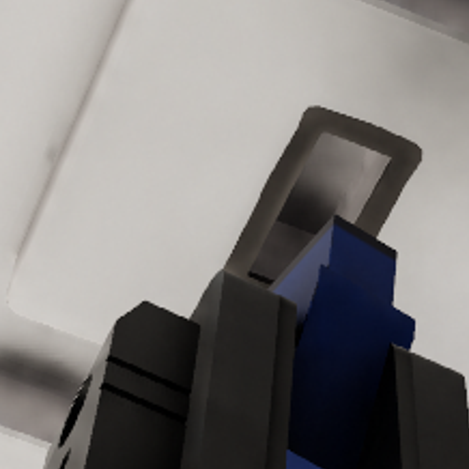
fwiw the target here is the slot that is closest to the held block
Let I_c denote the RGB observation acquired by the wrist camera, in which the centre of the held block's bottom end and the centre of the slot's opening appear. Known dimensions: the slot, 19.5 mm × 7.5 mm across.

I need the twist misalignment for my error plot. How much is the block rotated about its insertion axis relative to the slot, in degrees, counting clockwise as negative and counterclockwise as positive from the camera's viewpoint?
-11.3°

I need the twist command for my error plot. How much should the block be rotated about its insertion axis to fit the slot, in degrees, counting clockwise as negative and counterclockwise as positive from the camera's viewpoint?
11.3°

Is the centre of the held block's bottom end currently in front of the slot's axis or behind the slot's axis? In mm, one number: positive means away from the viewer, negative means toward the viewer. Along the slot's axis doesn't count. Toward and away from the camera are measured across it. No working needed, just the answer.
-5.0

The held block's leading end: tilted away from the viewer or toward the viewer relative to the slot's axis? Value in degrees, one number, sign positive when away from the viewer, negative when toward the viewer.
-0.2

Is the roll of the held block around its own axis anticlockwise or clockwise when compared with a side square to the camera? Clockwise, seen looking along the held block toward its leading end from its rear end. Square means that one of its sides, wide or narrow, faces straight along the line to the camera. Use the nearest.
Clockwise

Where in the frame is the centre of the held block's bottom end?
(308,297)

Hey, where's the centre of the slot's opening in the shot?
(317,218)

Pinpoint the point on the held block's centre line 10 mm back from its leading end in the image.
(298,369)

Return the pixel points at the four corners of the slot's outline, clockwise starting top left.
(322,129), (394,158), (313,302), (244,276)

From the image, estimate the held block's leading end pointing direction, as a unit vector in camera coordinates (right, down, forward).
[0.12, -0.66, 0.74]

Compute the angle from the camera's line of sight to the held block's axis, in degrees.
39.0

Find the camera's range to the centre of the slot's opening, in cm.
21.6 cm

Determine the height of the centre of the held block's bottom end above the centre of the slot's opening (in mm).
18.4

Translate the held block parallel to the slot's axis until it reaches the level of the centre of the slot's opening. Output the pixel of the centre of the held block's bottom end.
(321,177)
